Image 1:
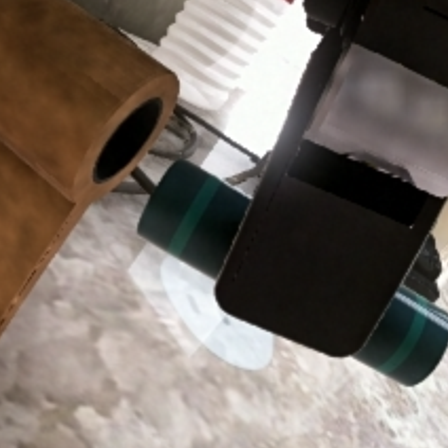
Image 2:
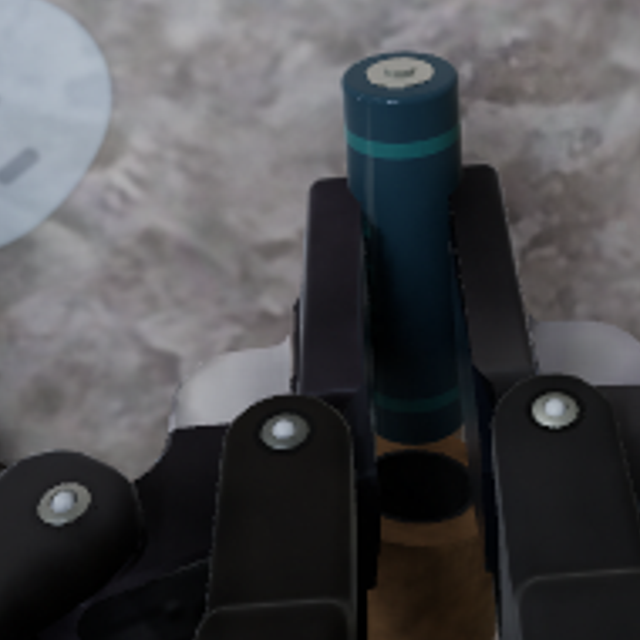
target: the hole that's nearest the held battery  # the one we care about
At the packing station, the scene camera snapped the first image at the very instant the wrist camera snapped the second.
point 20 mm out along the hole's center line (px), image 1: [234, 224]
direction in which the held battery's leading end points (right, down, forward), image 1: [-0.86, -0.50, 0.08]
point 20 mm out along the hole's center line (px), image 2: [430, 348]
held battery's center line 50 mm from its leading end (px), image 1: [430, 351]
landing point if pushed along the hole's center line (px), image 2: [412, 466]
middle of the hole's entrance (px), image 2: [416, 485]
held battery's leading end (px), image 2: [417, 414]
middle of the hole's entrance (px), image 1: [128, 141]
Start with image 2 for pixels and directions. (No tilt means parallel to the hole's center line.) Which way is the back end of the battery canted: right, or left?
It's canted left.
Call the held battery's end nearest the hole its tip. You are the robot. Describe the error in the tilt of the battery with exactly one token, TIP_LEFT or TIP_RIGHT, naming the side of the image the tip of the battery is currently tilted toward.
TIP_RIGHT
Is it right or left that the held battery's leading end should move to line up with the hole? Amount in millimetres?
right, 0.7 mm
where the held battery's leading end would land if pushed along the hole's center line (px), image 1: [116, 162]
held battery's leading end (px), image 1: [155, 194]
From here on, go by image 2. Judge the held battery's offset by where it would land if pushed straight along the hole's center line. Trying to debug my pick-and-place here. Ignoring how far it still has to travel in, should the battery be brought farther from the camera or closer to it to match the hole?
Closer
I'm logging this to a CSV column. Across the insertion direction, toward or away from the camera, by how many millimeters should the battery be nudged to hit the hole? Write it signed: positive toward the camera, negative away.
4.0
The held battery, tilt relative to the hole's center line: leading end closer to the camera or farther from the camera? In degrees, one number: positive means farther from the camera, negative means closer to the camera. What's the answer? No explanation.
7.2
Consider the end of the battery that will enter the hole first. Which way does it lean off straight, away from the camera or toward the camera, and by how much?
Away from the camera, 7.2°
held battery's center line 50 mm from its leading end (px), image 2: [399, 68]
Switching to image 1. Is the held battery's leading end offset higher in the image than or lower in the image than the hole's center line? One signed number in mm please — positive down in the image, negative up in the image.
3.7
